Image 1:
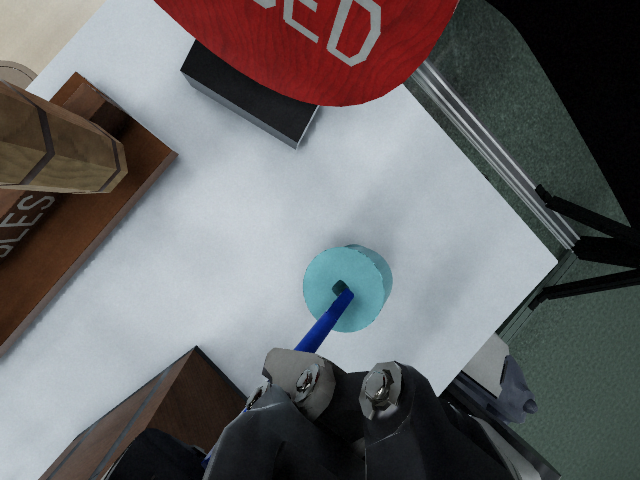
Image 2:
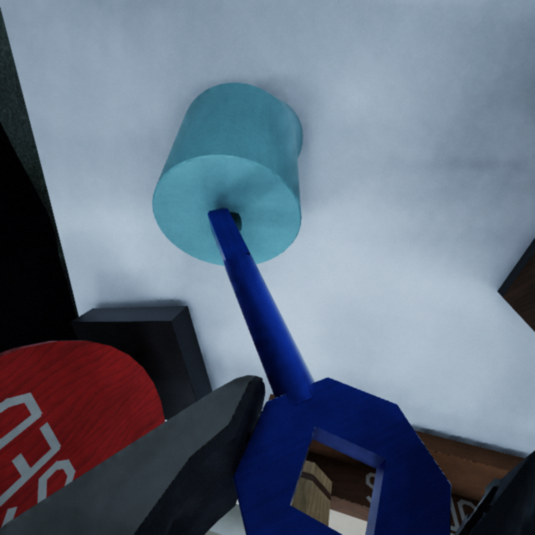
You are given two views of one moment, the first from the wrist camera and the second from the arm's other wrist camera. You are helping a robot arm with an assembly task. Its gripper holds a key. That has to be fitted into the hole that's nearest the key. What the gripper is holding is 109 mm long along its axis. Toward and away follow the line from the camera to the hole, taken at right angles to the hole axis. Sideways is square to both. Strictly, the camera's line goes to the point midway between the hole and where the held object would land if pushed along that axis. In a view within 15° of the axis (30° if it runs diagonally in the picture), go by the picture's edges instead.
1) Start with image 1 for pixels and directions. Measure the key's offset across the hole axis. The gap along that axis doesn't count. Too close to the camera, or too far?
Too close.

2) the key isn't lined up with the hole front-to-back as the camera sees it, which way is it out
forward, toward the camera

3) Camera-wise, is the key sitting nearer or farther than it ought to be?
nearer

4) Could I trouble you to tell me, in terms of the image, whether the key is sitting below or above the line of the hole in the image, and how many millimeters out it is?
Below, 5 mm

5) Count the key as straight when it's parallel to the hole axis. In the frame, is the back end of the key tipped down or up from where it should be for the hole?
down

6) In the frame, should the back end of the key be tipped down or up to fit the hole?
up

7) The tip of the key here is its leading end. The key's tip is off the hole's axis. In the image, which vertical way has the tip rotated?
Up

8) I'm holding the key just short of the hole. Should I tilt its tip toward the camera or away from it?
Away from the camera.

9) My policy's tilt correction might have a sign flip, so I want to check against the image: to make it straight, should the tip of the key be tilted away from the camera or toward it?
The tip should be tilted away from the camera.

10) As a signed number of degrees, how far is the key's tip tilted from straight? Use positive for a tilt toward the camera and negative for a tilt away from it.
+20°
